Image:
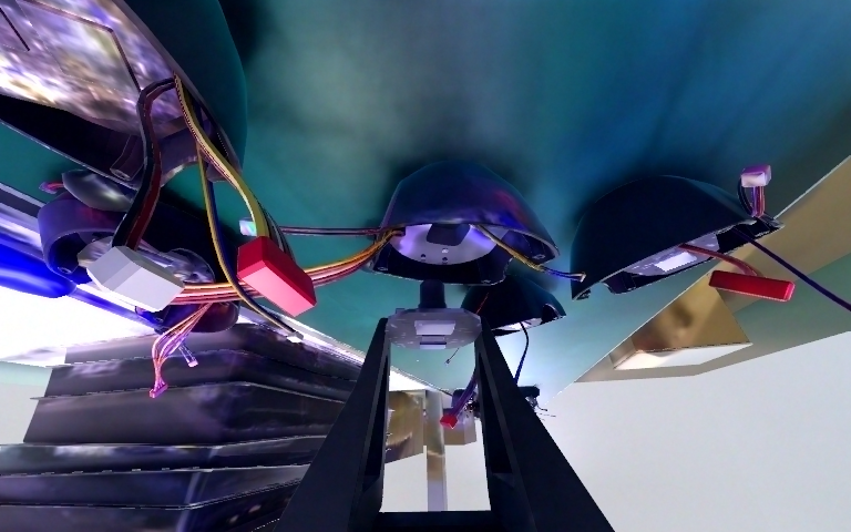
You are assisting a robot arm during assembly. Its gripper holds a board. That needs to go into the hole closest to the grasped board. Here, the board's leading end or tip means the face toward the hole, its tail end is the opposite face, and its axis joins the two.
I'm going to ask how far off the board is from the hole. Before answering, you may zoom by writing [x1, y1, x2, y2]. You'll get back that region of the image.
[340, 180, 550, 390]
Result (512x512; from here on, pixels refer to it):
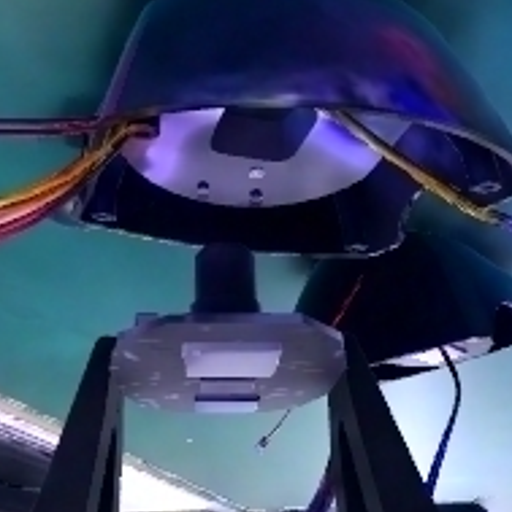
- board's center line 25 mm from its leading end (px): (227, 378)
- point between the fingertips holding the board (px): (225, 344)
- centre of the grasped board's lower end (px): (224, 252)
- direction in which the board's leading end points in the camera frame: [-0.01, -0.88, 0.47]
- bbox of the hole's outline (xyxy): [204, 92, 326, 164]
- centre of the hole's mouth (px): (262, 131)
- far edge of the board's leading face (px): (226, 264)
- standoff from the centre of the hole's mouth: 3.01 cm

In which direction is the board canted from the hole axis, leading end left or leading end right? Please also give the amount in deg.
right, 1°
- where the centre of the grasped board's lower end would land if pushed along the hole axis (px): (219, 132)
